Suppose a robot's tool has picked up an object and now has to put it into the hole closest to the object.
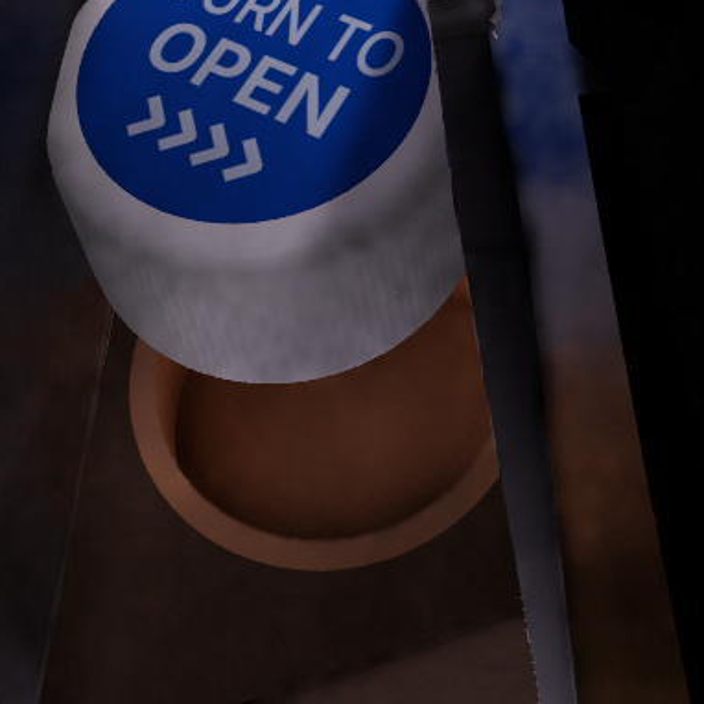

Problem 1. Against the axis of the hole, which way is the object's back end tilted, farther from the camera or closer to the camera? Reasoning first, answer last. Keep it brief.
Leading end at [283, 183]
10 mm back along its center line: [262, 104]
If it were straight, that would be at [260, 93]
The difference has a component of 10.8 px closer to the camera
At about 10.41 px/mm, that's 10.8 / 10.41 = 1.0 mm
Its back end leans asin(1.0 / 10) = 6° that way, so its leading end points farther from the camera
Answer: Closer
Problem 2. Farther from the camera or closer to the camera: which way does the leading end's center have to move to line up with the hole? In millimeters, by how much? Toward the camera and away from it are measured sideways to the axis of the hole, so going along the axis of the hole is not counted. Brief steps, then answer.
Leading end at [283, 183], hole at [327, 356]
Gap along the axis ≈ 30.0 mm
Pushed straight in, it lands at [339, 406]
Its miss has a component of 51.7 px closer to the camera
Scale that way ≈ 10.37 px/mm
Offset = 51.7 / 10.37 = 5.0 mm
Answer: Farther, 5.0 mm
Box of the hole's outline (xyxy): [155, 209, 505, 540]
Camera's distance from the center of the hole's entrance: 13.4 cm
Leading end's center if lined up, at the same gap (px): [271, 134]
